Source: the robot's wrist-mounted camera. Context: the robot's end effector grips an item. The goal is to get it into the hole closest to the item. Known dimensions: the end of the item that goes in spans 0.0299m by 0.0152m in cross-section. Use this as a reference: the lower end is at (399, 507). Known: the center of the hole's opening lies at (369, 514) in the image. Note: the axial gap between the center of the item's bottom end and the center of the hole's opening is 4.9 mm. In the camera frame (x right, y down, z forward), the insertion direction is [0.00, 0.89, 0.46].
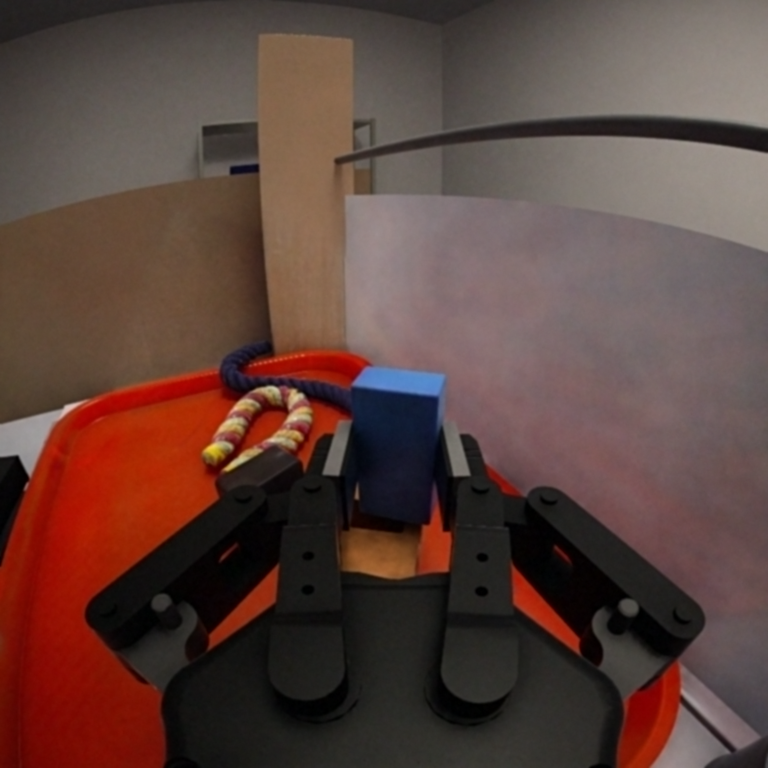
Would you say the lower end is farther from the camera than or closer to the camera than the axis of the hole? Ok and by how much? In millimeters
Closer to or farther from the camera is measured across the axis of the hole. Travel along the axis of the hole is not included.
1 mm closer
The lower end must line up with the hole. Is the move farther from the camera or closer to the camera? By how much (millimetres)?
1 mm farther
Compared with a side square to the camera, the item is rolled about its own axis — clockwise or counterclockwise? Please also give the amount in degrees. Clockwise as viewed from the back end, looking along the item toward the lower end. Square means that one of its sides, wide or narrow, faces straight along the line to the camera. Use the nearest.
16° clockwise
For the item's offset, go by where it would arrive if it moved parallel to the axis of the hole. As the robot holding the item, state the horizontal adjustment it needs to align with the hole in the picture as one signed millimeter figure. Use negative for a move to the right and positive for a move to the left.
+13 mm
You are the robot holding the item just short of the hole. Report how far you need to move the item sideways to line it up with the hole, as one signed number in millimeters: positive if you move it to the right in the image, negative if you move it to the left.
-13 mm
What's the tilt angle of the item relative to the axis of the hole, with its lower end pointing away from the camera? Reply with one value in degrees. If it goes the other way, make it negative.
1
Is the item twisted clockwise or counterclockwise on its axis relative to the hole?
Clockwise
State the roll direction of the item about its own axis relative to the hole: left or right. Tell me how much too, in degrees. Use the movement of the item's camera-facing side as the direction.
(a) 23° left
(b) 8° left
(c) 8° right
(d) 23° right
b
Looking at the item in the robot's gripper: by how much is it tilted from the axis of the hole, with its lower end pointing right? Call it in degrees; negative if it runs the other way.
1
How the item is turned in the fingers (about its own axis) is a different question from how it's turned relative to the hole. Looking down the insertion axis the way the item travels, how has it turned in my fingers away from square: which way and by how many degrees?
Clockwise, 15 degrees
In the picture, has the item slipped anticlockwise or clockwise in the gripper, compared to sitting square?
clockwise
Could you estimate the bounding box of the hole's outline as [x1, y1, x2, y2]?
[328, 497, 408, 533]
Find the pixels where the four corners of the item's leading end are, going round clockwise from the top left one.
(371, 489), (437, 501), (430, 527), (359, 513)
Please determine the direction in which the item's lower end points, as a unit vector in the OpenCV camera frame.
[0.03, 0.88, 0.47]
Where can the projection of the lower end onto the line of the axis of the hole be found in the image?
(368, 506)
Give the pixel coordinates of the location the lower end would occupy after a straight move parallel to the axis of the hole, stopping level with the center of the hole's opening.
(398, 515)
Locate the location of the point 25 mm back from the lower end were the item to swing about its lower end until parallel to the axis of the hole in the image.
(400, 461)
